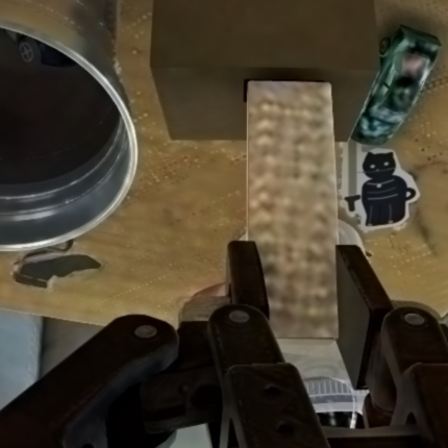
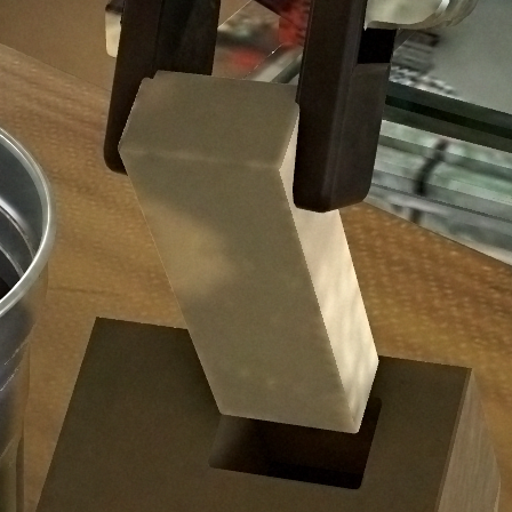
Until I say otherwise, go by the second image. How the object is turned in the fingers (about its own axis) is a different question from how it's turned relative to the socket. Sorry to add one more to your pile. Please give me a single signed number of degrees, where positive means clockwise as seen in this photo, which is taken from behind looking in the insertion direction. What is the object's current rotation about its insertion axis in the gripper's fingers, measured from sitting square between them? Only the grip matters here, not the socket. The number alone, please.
-5.3

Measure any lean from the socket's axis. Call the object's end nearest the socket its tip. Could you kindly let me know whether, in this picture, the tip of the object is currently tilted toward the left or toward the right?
The tip is tilted toward the left.

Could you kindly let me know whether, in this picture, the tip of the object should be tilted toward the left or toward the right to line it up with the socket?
The tip should be tilted toward the right.

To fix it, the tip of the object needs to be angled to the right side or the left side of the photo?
It needs to be angled to the right side.

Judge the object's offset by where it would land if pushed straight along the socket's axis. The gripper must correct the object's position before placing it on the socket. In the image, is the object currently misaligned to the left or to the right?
To the right

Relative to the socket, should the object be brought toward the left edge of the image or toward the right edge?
It should be brought toward the left edge.

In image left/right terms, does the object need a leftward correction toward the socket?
Yes

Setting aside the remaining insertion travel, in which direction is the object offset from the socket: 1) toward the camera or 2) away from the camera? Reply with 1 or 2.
2

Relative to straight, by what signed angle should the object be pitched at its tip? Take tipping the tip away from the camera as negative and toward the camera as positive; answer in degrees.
-3.4°
